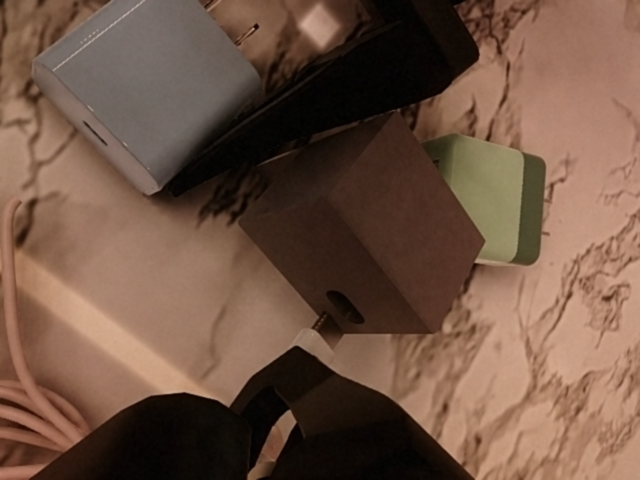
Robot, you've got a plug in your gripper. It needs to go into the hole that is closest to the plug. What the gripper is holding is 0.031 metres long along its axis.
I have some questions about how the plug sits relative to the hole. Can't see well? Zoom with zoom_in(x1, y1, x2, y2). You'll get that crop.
zoom_in(290, 250, 410, 370)
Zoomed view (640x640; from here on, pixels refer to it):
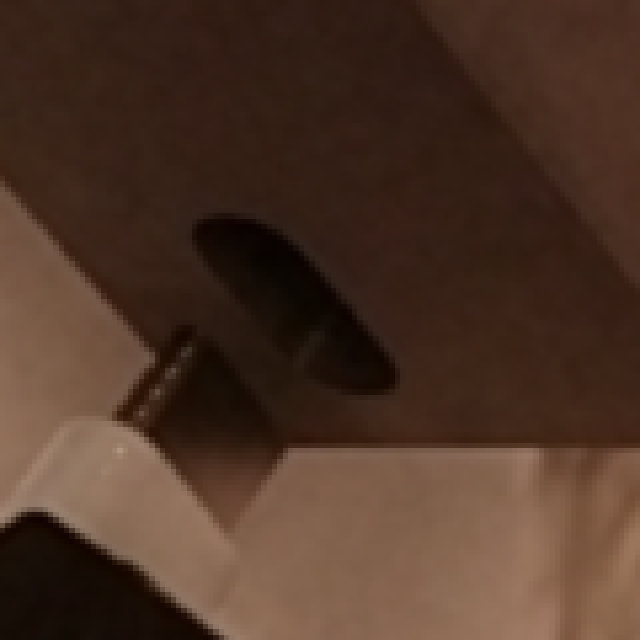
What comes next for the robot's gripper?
Swing the plug's back end 6° away from the camera, pivoting on its leading end. Move the plug 7.6 mm towards the camera. Then push it straight in.
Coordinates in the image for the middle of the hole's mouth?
[294, 307]
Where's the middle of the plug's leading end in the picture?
[232, 388]
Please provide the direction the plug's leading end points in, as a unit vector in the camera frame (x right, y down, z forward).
[0.50, -0.62, 0.61]
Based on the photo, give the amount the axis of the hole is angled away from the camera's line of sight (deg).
63°
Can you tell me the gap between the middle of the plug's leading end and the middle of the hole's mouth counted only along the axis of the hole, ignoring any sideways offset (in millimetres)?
1.4 mm
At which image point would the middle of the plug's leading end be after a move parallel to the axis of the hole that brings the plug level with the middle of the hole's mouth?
[247, 365]
